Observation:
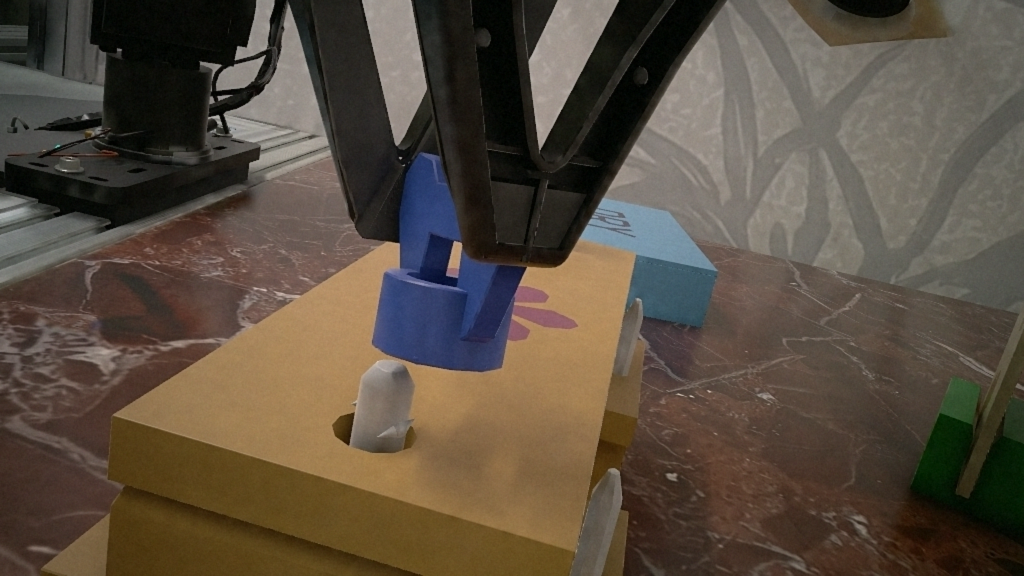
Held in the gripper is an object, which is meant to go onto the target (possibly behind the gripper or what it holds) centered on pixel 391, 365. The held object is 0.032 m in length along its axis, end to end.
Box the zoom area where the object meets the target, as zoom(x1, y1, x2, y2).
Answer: zoom(270, 180, 590, 500)
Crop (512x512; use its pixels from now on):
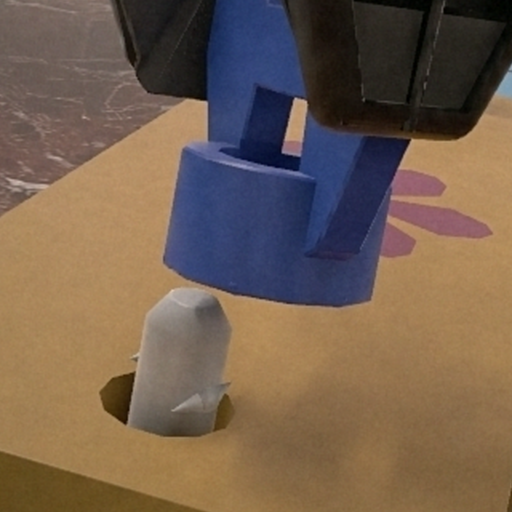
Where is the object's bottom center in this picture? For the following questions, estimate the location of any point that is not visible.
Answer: [268, 280]
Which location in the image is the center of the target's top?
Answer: [194, 296]
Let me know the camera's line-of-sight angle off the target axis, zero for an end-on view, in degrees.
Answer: 66°
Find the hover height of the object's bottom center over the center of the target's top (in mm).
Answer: 6 mm
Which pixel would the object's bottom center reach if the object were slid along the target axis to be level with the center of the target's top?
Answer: [258, 330]
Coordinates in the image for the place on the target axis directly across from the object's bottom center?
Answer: [203, 247]
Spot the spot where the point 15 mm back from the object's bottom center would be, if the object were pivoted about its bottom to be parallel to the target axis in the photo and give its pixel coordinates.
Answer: [295, 141]
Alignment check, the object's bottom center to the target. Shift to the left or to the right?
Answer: Left
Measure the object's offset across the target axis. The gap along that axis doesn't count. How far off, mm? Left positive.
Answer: -7 mm
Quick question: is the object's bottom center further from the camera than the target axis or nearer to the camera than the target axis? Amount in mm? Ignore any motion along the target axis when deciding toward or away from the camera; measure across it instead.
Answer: Nearer, 6 mm
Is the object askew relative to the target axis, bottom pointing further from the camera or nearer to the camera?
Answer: Nearer
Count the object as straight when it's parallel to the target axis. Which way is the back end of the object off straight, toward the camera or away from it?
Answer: Away from the camera, by 11°.
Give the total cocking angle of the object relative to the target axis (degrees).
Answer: 11°
